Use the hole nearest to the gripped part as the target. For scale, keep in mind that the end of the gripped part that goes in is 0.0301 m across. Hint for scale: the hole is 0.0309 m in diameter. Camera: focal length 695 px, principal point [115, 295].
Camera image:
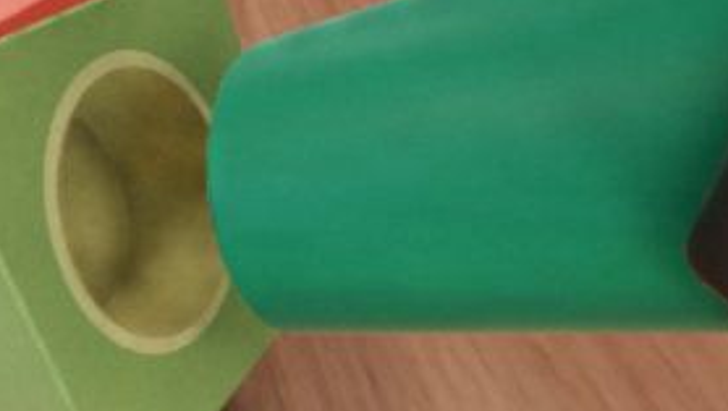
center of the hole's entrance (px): [156, 204]
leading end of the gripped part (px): [284, 190]
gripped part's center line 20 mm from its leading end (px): [498, 161]
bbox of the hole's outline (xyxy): [56, 66, 231, 338]
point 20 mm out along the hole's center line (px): [318, 180]
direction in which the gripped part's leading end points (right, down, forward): [-0.74, 0.02, 0.67]
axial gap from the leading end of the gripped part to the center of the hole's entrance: 14.6 mm
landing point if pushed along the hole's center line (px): [173, 205]
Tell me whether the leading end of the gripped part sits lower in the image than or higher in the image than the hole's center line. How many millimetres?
lower, 0.5 mm
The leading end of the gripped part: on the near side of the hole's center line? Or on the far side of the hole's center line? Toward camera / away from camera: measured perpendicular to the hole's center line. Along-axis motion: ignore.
far side
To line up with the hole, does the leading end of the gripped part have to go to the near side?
yes
